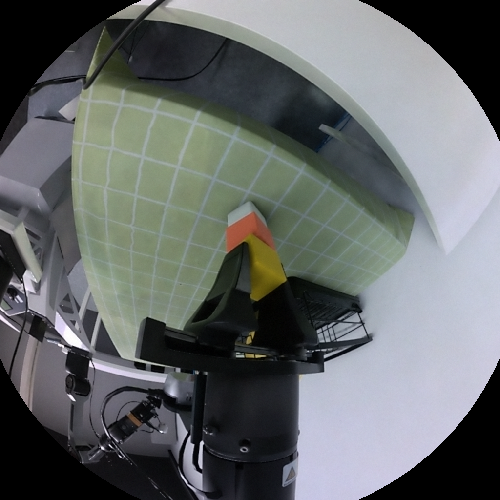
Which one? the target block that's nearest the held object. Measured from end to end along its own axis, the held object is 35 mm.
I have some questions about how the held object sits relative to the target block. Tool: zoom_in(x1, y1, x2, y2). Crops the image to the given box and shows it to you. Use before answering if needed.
zoom_in(200, 210, 320, 330)
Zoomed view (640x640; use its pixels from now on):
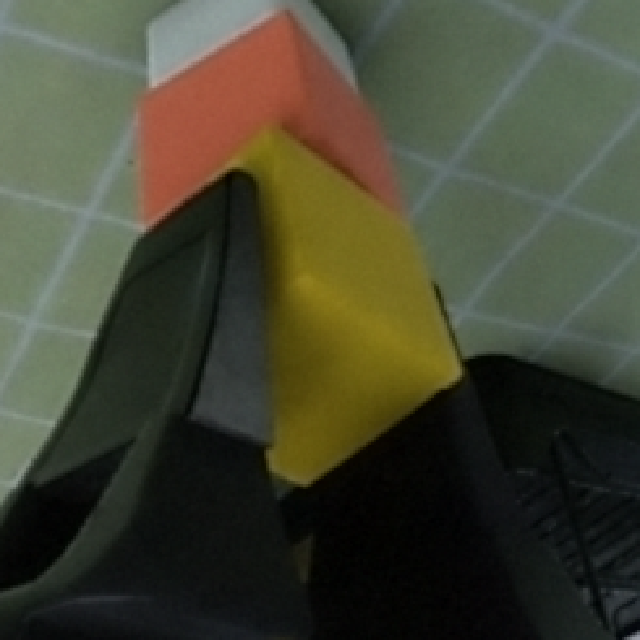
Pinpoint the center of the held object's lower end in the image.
[273, 237]
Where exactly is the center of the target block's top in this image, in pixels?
[282, 236]
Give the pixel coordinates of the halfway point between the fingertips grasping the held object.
[298, 265]
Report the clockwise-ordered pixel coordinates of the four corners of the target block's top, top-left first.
[138, 228], [317, 128], [416, 243], [253, 325]
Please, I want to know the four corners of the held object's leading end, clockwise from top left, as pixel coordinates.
[130, 250], [269, 119], [412, 224], [276, 335]
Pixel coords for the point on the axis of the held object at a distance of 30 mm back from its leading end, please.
[300, 370]
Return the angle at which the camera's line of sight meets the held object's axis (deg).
42°
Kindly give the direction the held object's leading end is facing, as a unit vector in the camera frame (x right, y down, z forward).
[-0.13, -0.63, 0.76]
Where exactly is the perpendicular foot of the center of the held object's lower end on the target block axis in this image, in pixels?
[284, 250]
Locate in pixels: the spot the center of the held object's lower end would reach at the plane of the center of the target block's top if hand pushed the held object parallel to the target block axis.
[270, 223]
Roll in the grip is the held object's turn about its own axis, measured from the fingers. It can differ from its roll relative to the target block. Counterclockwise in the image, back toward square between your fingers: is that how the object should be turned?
Yes
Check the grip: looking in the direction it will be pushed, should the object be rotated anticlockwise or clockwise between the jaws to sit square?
It should be rotated anticlockwise between the jaws.
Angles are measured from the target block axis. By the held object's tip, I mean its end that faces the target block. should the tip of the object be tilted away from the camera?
no
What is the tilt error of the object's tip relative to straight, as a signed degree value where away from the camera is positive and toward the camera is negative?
+6°
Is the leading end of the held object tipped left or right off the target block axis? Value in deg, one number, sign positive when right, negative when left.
-1
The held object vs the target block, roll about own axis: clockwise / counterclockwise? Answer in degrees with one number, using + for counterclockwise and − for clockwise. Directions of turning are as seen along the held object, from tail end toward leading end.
+12
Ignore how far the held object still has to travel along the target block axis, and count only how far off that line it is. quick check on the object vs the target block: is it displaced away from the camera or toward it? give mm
toward the camera, 3.8 mm
